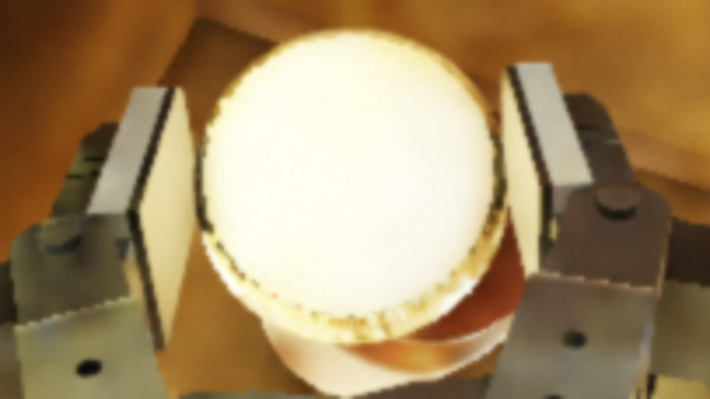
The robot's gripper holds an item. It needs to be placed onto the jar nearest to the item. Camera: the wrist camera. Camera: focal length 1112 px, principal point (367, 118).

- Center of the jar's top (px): (443, 207)
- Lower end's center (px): (352, 188)
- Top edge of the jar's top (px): (440, 92)
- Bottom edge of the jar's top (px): (446, 333)
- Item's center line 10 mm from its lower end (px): (348, 169)
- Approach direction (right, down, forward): [-0.20, 0.34, 0.92]
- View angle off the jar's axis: 22°
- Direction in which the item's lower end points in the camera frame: [0.04, 0.35, 0.93]
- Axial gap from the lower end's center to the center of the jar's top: 8 mm
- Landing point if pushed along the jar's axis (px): (342, 202)
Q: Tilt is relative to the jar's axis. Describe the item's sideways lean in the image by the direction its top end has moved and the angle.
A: Left, 14°
